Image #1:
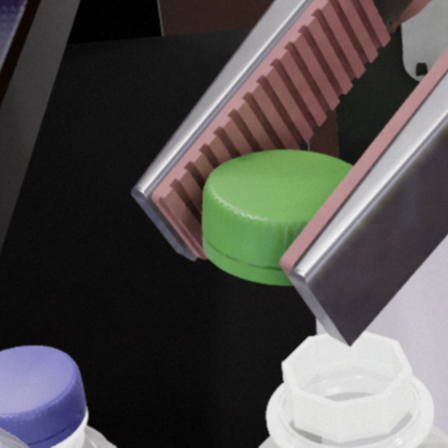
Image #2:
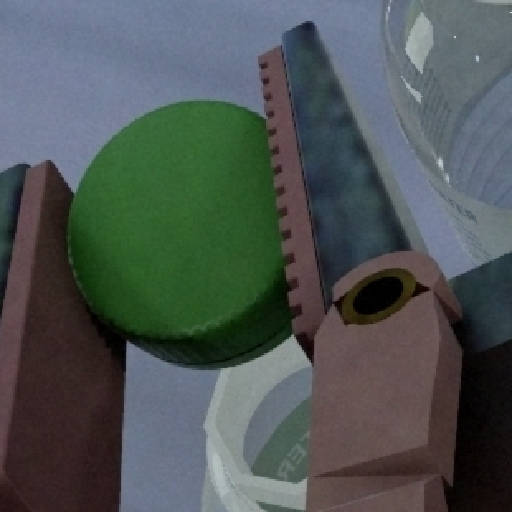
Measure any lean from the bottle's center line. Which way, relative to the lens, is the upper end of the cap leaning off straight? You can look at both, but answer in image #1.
Away from the lens
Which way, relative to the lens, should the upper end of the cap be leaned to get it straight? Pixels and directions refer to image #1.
Toward the lens
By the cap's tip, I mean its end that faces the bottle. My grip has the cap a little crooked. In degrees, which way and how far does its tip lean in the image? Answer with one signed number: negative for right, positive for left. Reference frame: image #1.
6°
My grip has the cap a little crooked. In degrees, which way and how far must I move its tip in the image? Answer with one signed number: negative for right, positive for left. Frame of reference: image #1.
-6°
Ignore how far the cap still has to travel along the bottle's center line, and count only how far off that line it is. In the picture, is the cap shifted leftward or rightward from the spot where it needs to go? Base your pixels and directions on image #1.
It's shifted leftward.
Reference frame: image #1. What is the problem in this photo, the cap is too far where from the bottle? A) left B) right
A
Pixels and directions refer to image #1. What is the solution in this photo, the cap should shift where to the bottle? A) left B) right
B
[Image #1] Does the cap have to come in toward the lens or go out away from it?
out
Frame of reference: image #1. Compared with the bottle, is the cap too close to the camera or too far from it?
Too close
